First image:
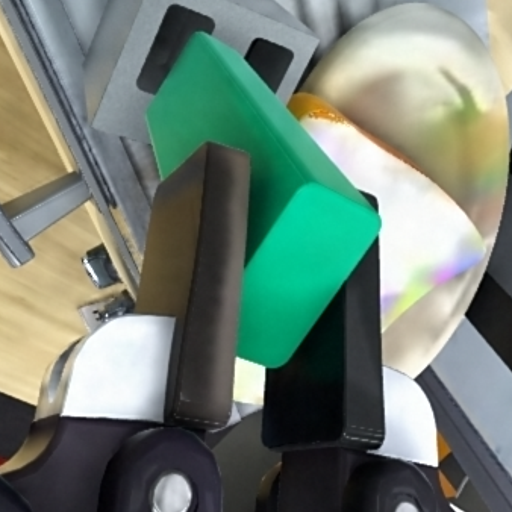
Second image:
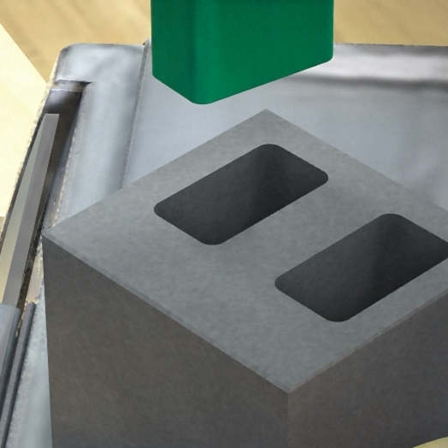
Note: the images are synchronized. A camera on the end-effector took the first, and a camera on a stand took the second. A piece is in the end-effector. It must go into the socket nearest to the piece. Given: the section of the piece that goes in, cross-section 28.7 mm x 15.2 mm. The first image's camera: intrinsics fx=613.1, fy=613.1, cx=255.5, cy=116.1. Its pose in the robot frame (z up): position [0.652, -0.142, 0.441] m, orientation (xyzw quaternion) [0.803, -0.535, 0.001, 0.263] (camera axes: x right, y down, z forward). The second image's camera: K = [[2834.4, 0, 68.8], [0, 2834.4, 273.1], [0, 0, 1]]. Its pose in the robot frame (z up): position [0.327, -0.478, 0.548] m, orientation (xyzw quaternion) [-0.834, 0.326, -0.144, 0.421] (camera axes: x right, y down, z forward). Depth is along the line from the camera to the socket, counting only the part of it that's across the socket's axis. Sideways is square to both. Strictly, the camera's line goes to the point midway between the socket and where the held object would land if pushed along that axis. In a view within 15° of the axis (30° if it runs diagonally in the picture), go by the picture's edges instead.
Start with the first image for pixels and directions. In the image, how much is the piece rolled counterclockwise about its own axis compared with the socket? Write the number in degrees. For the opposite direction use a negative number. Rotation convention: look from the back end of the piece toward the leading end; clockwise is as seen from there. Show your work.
Across its leading end, its midline runs from (165, 129) to (220, 41)
Matched to the socket, that would run from (172, 132) to (213, 38)
So it's rolled about 8° clockwise
Final answer: -8

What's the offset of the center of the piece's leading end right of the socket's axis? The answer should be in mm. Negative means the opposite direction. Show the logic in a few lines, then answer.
Leading end at (192, 86), socket at (175, 54)
Gap along the axis ≈ 26.1 mm
Pushed straight in, it lands at (176, 54)
Its miss has a component of 0.5 px right
Scale that way ≈ 3.25 px/mm
Offset = 0.5 / 3.25 = 0.2 mm
Final answer: +0.2

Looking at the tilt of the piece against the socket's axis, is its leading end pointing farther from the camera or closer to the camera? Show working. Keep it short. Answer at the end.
If it were straight, the piece would be seen about 25° from end-on
It's seen about 20° from end-on
Its back end leans 25 - 20 = 5° closer to the camera, so its leading end points farther from the camera
Final answer: farther
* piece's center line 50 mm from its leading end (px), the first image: (232, 163)
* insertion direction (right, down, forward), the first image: [-0.28, -0.42, 0.86]
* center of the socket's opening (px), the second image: (241, 193)
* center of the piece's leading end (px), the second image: (242, 66)
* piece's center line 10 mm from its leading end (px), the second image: (242, 12)
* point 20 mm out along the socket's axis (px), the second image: (241, 96)
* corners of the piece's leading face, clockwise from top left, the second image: (145, 73), (284, 25), (339, 58), (199, 108)
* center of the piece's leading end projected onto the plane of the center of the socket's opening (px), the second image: (242, 193)
